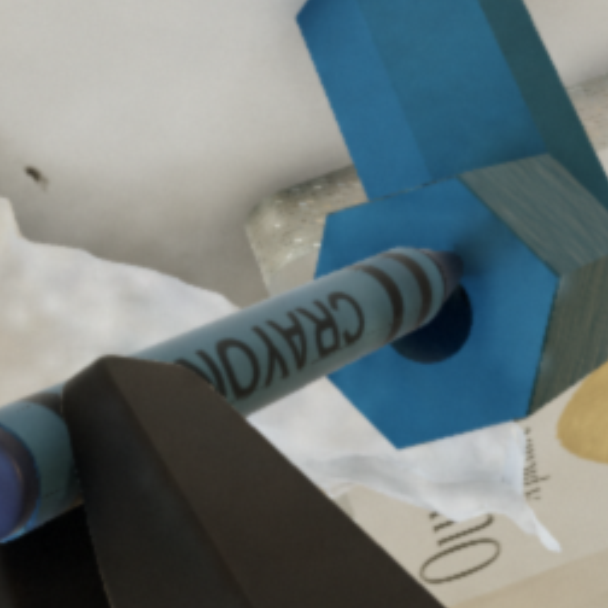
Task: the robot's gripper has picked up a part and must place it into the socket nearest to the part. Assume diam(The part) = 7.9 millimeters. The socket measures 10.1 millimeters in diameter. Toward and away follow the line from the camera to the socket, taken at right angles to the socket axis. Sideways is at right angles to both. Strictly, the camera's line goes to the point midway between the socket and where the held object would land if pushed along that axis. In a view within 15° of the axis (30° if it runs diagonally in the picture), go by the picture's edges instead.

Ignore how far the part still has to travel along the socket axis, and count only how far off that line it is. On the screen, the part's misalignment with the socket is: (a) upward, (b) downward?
(a) upward
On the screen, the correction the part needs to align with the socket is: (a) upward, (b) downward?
(b) downward
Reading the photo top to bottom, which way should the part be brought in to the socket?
Toward the bottom
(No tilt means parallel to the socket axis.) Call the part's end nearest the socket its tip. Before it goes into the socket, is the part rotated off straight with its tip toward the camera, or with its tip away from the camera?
It's rotated with its tip toward the camera.
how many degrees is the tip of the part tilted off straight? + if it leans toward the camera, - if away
+3°
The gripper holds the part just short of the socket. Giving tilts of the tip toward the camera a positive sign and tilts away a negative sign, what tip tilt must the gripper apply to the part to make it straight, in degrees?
-3°
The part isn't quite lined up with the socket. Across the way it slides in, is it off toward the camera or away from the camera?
toward
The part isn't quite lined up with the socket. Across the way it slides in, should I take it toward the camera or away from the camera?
away
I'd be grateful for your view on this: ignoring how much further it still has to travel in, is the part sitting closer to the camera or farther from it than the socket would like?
closer
